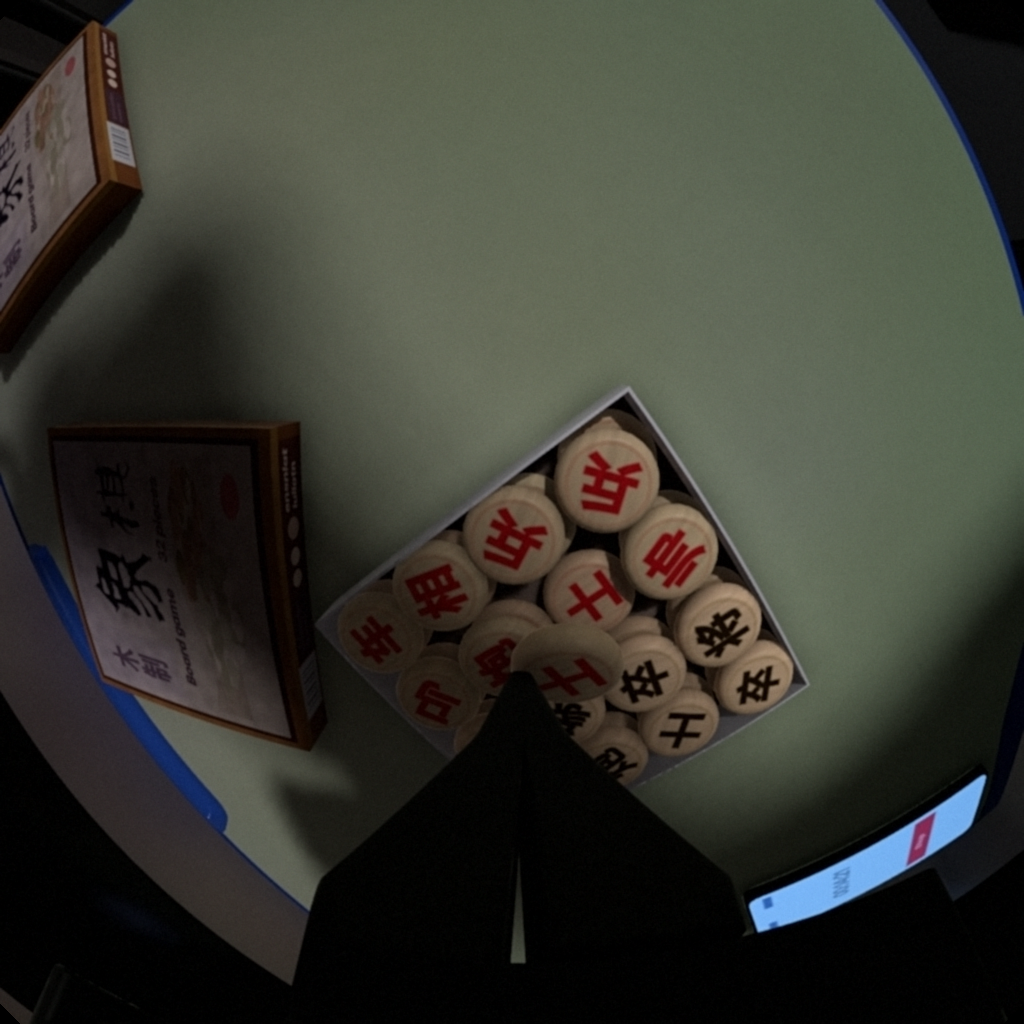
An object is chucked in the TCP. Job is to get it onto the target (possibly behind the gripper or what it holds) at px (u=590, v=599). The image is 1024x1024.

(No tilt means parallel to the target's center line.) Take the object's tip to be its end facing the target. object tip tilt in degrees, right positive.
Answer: 4

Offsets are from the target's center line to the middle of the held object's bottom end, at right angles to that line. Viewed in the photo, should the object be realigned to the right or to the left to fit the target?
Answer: Right

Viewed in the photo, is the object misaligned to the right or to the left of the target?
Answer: Left

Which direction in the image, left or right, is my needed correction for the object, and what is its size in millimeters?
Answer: Right, 7 mm

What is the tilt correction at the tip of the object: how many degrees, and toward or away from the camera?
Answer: 21° away from the camera

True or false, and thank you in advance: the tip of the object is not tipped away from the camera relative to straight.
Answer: True

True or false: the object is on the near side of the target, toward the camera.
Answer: False
